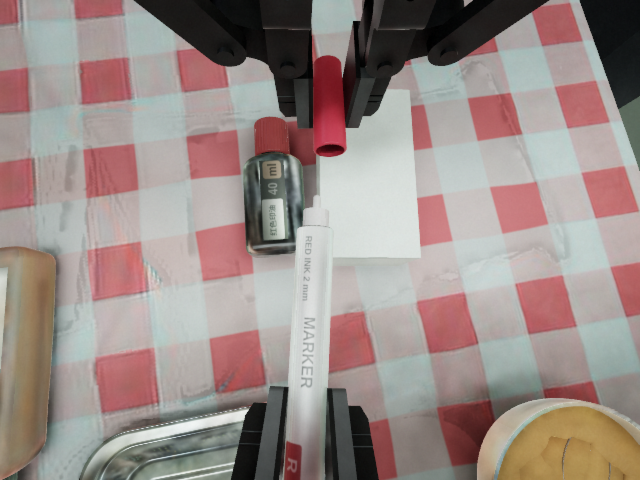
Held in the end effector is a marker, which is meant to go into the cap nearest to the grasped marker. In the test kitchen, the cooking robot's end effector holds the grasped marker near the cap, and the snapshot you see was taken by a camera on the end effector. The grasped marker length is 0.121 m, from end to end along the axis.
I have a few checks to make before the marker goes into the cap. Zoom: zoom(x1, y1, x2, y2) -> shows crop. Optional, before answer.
zoom(230, 80, 430, 280)
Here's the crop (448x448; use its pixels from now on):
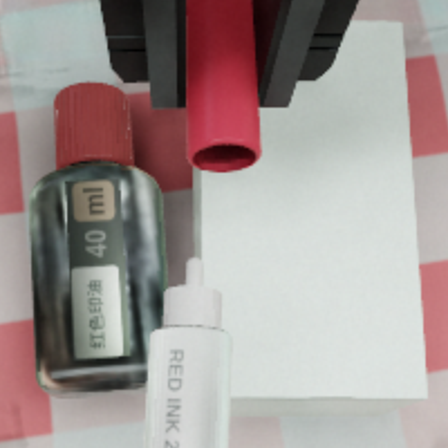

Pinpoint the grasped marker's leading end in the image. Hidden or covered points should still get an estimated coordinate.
(195, 257)

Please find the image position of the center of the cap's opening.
(224, 158)

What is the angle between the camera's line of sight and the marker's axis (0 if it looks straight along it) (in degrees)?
72

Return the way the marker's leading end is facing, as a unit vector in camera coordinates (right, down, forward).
[0.05, -0.98, 0.19]

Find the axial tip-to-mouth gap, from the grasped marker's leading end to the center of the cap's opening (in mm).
19

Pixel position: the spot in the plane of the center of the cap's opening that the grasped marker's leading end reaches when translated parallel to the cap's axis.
(192, 158)

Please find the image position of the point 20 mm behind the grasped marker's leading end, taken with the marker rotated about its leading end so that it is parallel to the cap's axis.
(198, 365)

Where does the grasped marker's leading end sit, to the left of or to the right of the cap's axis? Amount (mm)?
6 mm left

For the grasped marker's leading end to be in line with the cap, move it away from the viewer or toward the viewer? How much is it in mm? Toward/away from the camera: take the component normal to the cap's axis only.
0 mm

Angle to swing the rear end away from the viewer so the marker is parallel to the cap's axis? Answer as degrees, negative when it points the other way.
1

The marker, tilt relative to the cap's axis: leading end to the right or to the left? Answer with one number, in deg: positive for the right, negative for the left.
4

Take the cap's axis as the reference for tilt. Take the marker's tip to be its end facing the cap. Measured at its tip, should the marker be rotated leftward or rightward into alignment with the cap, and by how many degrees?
Leftward, 4°
